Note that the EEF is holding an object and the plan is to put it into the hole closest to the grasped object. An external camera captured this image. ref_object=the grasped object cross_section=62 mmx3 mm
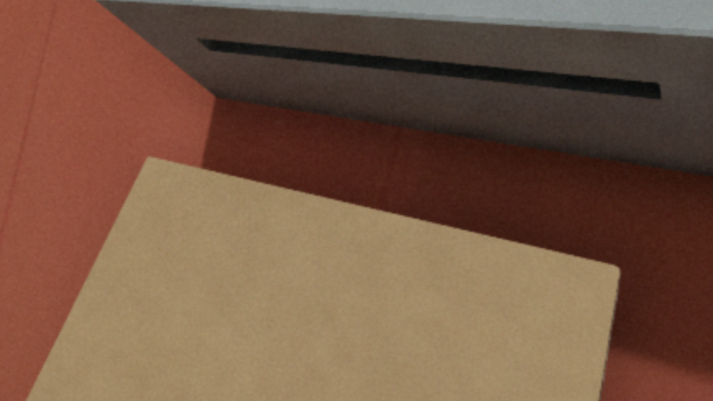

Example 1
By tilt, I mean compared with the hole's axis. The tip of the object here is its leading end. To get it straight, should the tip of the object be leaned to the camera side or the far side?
Lean it 14° to the camera side.

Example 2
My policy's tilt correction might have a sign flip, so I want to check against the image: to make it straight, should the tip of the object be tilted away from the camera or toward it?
The tip should be tilted toward the camera.

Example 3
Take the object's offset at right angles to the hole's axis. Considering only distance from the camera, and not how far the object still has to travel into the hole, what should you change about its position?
Move it farther from the camera

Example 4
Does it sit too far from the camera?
No.

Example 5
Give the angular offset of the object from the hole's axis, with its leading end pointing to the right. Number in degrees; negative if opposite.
3

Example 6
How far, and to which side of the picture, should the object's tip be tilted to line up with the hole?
3° to the left

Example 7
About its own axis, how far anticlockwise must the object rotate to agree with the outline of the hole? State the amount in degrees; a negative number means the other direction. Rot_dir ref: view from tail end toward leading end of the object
4

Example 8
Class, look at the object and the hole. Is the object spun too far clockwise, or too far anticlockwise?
clockwise

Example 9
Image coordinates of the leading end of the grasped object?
[341, 205]

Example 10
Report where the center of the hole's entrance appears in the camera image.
[385, 63]

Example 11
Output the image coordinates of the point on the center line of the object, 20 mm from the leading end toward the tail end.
[291, 345]

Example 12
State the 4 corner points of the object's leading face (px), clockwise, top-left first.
[147, 155], [621, 266], [620, 277], [154, 165]

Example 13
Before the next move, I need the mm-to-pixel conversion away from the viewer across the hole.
2.4

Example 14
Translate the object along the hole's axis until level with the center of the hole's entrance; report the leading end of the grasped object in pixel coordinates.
[383, 55]
